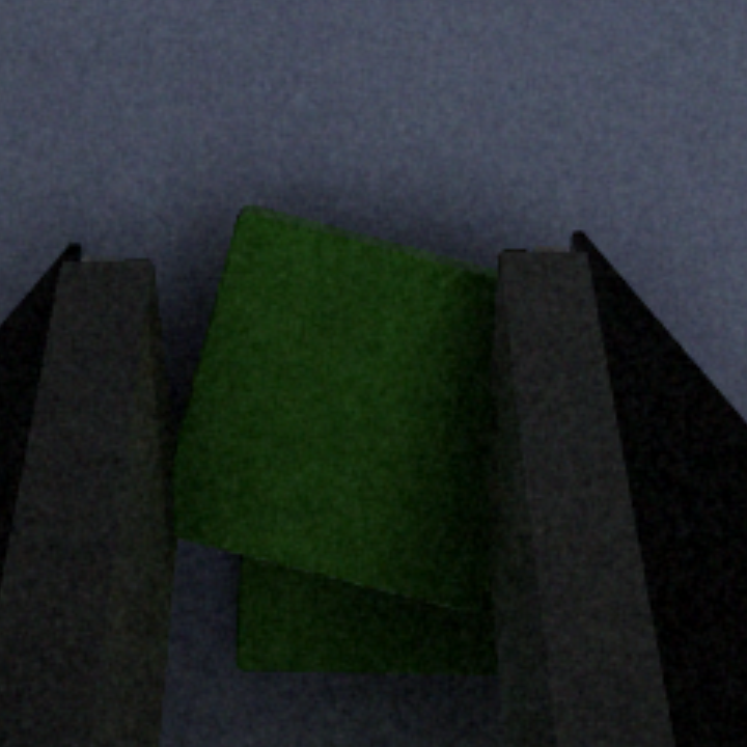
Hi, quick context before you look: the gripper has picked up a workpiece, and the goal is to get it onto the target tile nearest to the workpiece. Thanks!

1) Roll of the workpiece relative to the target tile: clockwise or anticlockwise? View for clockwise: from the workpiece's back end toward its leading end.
clockwise

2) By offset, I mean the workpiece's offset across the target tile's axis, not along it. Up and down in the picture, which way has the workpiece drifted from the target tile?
Up

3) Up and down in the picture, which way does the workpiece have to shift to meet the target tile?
Down

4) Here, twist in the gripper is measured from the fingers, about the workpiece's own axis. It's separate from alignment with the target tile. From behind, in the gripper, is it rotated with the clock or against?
with

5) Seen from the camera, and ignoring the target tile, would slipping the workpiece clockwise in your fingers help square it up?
No

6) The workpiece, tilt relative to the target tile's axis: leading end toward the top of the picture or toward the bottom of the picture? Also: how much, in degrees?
up, 13 degrees

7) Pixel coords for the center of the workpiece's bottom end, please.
[362, 403]

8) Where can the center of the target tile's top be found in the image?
[391, 520]

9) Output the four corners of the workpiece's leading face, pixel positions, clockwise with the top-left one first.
[241, 200], [572, 288], [477, 597], [154, 515]

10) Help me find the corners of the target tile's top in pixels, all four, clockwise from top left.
[245, 362], [546, 371], [537, 679], [232, 673]

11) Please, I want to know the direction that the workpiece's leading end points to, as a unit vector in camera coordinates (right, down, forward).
[-0.02, -0.15, 0.99]

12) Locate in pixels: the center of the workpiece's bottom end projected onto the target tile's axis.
[401, 572]

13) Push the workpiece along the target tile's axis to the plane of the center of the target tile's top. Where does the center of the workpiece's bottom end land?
[356, 371]
